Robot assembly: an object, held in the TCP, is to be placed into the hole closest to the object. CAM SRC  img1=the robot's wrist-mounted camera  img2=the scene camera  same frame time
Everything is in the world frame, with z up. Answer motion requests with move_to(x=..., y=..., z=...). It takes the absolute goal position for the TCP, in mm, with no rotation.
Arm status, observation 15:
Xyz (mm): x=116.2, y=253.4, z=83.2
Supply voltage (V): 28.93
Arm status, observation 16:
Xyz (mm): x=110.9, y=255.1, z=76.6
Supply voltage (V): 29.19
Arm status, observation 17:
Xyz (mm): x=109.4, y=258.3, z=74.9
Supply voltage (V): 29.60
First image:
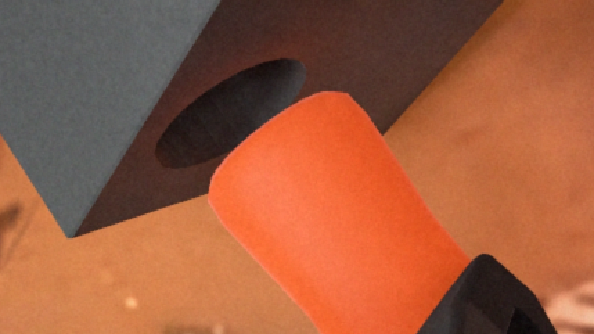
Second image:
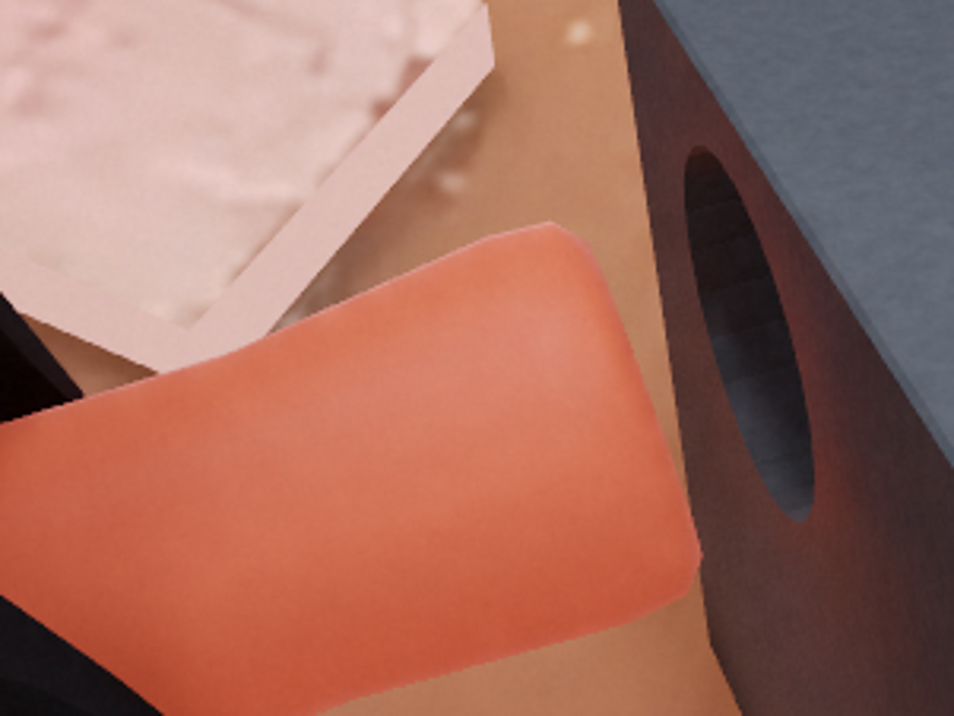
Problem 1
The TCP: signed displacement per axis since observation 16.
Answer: x=-1.5, y=3.2, z=-1.7
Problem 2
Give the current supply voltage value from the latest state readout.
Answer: 29.60 V
